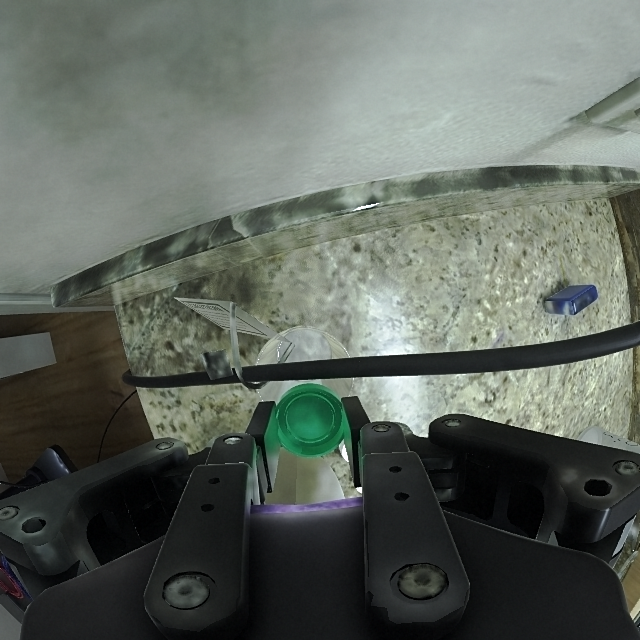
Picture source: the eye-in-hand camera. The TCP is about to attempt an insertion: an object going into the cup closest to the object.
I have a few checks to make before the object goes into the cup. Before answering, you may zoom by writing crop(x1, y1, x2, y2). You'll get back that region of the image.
crop(150, 230, 390, 470)
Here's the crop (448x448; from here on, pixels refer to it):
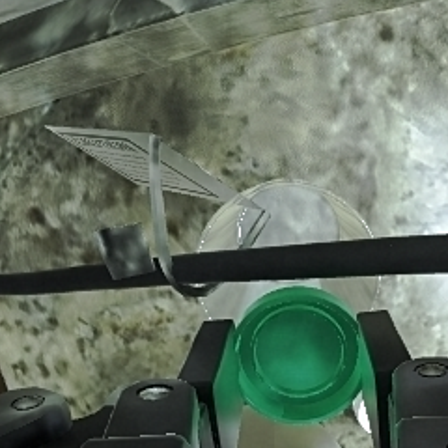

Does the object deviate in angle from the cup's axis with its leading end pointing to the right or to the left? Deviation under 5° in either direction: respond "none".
none

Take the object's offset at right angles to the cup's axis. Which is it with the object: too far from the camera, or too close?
Too far from the camera, 9 mm.

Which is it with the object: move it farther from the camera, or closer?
Move it closer to the camera, 9 mm.
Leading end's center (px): (298, 348)
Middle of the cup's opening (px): (287, 276)
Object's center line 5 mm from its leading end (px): (298, 355)
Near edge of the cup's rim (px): (285, 186)
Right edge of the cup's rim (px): (377, 273)
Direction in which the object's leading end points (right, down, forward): [-0.03, -0.02, 1.00]

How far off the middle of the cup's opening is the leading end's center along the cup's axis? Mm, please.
Unclear from nearly end-on: probably 30 to 47 mm. A look from the side would help.
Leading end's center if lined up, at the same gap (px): (287, 309)
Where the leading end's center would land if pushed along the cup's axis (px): (296, 308)
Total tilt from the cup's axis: 2°
